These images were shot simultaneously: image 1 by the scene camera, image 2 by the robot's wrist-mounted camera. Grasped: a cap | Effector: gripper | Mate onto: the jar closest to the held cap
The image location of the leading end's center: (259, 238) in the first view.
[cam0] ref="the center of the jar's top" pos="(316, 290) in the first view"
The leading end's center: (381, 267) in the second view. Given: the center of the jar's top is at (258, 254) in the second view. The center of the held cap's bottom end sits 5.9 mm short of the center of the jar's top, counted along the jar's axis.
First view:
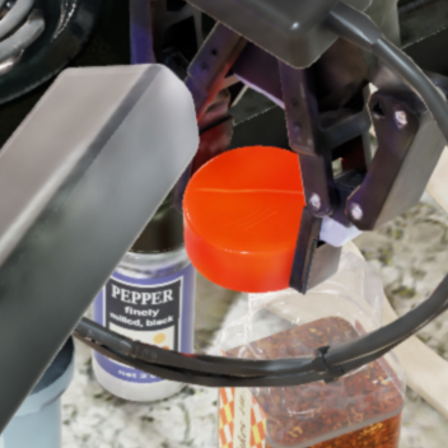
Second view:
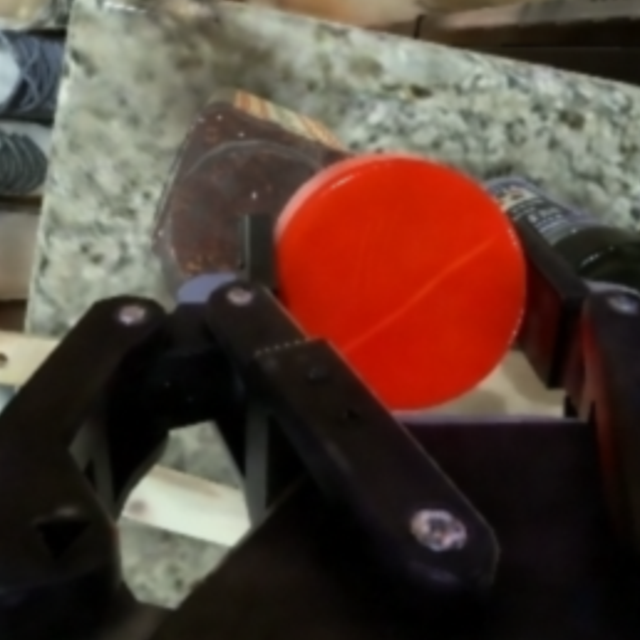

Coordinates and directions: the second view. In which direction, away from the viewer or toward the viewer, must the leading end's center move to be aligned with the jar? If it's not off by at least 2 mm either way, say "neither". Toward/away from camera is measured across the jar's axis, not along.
Toward

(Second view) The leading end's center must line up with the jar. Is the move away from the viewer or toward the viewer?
Toward

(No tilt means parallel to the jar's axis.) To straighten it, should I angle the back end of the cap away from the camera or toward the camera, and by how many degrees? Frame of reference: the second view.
Away from the camera, 6 degrees

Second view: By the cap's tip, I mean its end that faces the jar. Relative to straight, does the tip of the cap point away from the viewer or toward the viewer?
away

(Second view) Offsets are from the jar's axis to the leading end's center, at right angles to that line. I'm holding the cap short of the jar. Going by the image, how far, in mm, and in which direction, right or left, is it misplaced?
28 mm, right

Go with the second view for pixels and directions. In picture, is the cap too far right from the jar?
Yes
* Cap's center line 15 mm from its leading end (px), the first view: (258, 211)
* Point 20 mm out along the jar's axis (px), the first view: (319, 251)
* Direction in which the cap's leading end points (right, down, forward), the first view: [0.00, 0.67, 0.74]
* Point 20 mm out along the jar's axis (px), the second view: (258, 280)
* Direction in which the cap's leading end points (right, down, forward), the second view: [0.00, -0.07, 1.00]
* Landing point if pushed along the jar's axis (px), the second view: (376, 260)
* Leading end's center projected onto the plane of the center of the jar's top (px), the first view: (259, 249)
